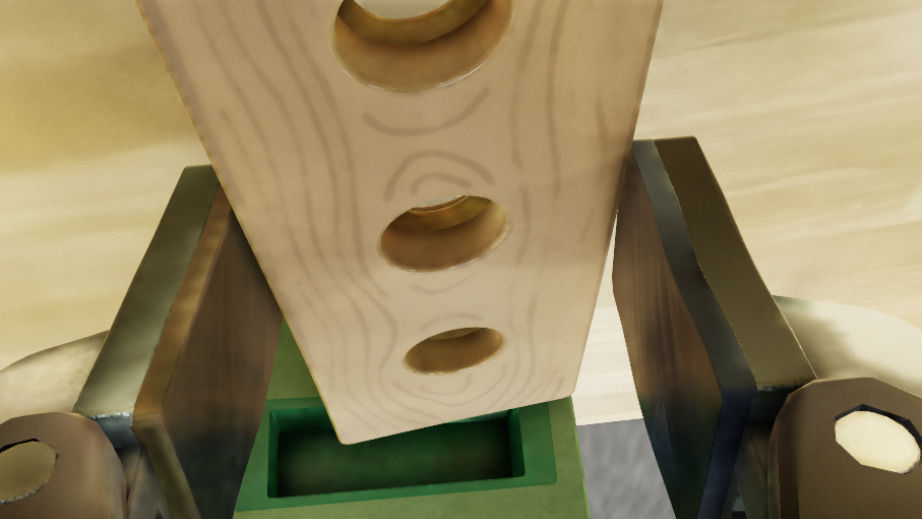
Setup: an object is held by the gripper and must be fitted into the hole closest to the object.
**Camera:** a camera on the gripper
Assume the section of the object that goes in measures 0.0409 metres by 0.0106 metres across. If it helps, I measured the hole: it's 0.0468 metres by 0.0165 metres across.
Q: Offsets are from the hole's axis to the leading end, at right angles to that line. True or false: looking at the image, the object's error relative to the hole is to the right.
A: True
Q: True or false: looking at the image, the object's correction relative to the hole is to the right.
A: False
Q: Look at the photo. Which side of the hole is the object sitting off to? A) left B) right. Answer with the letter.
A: B
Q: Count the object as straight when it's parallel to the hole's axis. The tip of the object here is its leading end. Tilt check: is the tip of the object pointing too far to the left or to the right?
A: right
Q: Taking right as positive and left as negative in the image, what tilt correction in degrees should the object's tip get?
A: -6.8°
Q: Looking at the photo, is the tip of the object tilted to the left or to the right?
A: To the right.
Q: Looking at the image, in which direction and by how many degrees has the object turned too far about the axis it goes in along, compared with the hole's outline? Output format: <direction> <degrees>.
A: counterclockwise 6.0
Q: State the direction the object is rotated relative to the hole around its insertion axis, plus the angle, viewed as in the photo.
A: counterclockwise, 6.0°
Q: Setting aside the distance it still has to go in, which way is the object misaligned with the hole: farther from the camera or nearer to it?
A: Farther
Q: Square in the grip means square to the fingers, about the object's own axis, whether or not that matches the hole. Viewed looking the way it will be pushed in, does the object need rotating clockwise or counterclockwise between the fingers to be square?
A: clockwise
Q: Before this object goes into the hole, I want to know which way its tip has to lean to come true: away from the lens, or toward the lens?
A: Away from the lens
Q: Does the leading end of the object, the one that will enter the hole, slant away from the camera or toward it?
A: toward
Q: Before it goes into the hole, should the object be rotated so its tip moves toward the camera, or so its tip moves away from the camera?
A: It should be rotated so its tip moves away from the camera.
